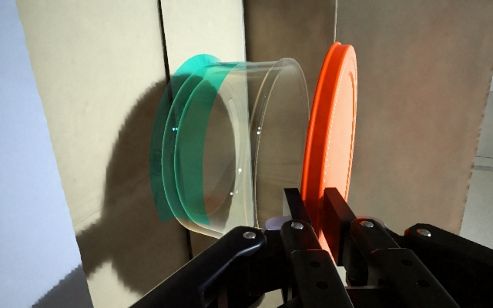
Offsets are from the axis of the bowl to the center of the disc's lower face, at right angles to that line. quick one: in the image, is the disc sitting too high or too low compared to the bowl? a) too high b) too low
b

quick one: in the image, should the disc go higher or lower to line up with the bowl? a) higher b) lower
a

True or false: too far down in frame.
True

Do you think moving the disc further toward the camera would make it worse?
Yes

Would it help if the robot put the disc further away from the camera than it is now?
Yes
